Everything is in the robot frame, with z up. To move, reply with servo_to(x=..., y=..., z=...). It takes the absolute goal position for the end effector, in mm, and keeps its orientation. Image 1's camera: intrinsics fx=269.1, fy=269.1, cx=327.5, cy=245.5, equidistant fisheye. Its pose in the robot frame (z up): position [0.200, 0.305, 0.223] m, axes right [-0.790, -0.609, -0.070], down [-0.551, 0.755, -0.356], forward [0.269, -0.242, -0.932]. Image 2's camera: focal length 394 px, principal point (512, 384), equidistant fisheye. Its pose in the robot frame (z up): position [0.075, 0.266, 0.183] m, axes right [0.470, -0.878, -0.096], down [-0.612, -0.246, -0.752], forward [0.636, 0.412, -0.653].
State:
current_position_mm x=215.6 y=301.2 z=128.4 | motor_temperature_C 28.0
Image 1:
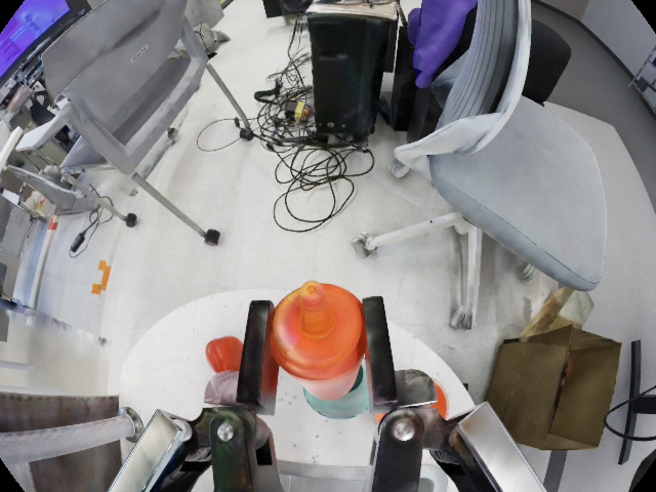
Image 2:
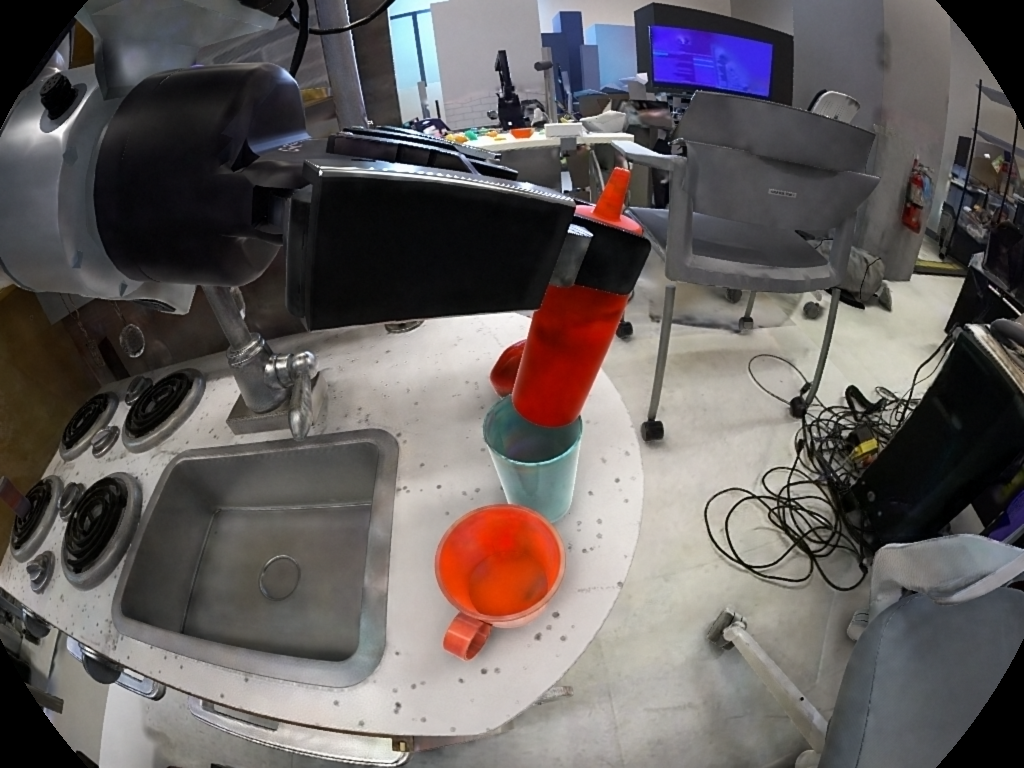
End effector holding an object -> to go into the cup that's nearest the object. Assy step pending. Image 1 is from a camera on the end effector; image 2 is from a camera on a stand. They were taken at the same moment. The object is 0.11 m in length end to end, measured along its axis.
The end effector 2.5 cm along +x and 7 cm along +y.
servo_to(x=240.6, y=371.2, z=128.4)
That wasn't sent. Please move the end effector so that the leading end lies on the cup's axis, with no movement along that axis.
servo_to(x=204.5, y=303.8, z=128.4)
